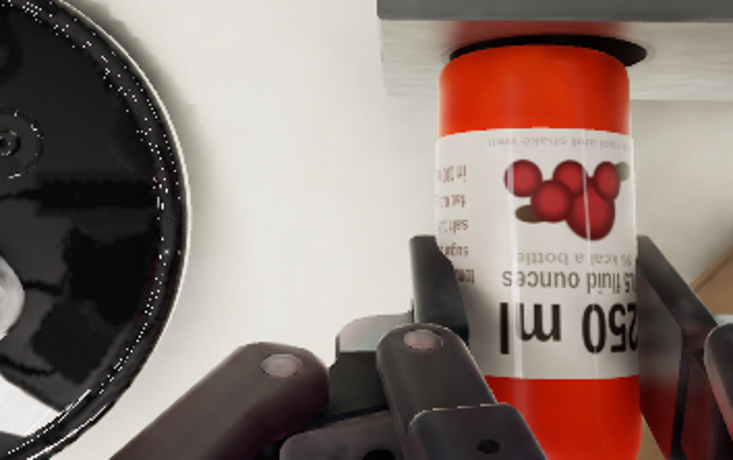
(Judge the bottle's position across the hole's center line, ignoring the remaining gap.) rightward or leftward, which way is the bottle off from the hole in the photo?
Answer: leftward

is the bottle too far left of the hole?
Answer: yes

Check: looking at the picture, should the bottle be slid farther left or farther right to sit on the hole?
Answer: Farther right
